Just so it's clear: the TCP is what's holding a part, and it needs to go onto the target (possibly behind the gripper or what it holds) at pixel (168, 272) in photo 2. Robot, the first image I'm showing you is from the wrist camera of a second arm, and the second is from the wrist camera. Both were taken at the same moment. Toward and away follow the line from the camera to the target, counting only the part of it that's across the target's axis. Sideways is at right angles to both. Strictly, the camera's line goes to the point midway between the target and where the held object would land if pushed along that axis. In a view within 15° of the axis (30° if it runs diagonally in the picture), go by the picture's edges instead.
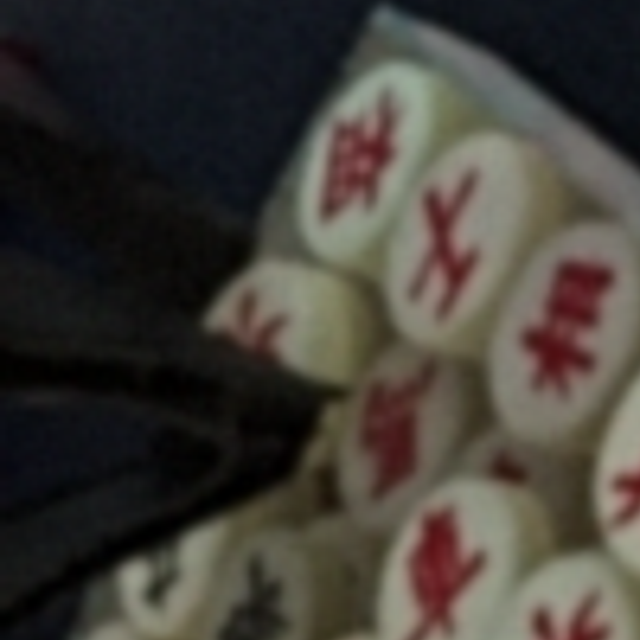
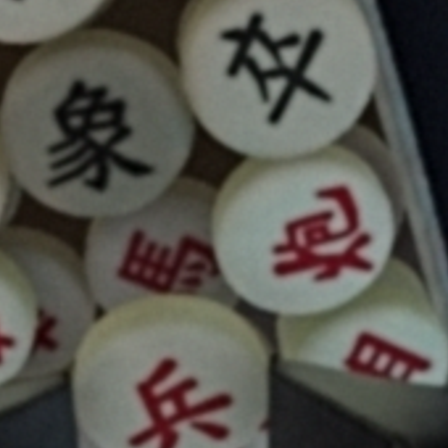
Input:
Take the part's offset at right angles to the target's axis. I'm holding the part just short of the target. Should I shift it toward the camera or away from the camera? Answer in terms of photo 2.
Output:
I should shift it toward the camera.
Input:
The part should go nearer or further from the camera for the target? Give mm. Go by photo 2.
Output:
Nearer, 2.7 mm.
